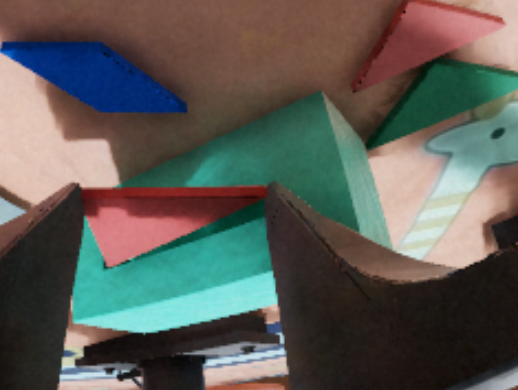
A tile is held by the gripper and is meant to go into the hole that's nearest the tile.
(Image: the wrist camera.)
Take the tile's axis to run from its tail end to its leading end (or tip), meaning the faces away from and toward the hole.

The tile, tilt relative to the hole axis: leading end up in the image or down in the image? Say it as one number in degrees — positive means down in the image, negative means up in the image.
1
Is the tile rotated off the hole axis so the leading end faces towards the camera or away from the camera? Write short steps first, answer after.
If it were straight, the tile would be seen about 42° from end-on
It's seen about 52° from end-on
Its tail end leans 52 - 42 = 10° away from the camera, so its leading end points towards the camera
Final answer: Towards
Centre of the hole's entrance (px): (182, 234)
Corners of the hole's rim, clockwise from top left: (102, 252), (282, 186), (287, 208), (102, 270)
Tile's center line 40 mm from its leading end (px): (86, 196)
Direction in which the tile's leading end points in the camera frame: [0.70, 0.41, 0.58]
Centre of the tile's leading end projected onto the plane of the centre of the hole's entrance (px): (187, 238)
